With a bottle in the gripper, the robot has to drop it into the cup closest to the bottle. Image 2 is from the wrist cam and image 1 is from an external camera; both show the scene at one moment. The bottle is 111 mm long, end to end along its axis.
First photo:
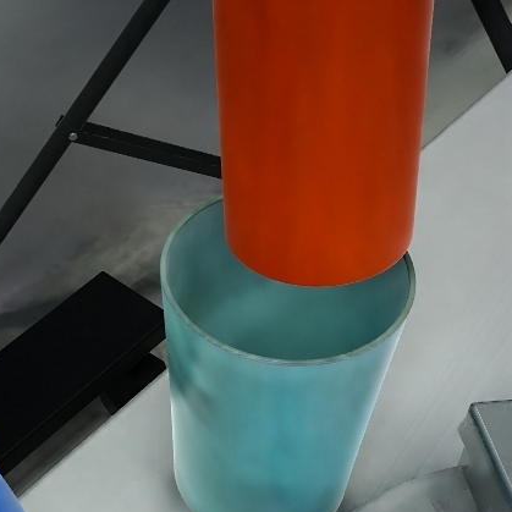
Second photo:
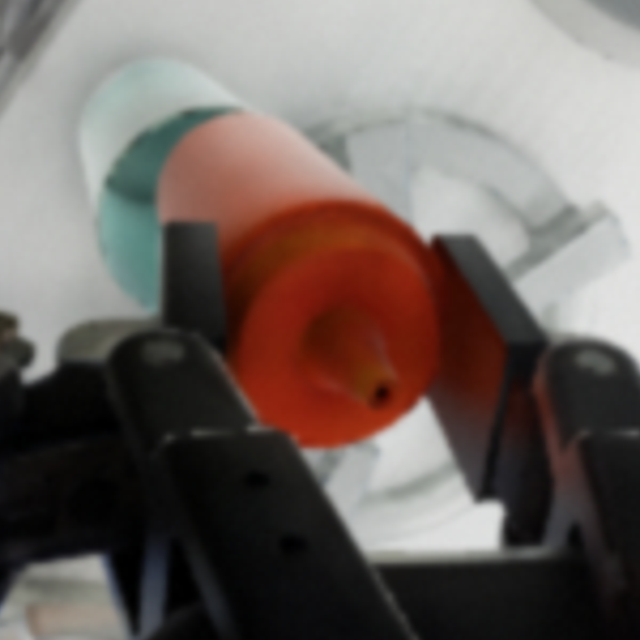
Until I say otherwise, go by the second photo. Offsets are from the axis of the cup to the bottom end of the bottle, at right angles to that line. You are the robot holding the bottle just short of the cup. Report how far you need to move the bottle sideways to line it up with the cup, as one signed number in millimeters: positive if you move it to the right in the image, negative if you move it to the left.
-5.1 mm
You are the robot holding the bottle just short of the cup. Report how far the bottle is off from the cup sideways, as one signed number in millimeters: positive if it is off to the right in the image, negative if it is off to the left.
+5.1 mm
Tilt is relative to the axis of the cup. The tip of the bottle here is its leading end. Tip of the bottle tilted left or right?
Right
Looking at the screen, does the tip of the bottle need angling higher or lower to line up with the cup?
Higher
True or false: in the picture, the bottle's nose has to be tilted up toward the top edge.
True
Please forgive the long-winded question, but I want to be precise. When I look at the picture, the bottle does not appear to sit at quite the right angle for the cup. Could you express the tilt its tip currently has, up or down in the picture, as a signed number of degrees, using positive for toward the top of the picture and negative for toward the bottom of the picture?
-6°
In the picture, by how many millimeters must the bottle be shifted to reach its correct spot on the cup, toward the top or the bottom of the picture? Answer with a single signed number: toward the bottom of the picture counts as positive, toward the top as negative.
+5.9 mm
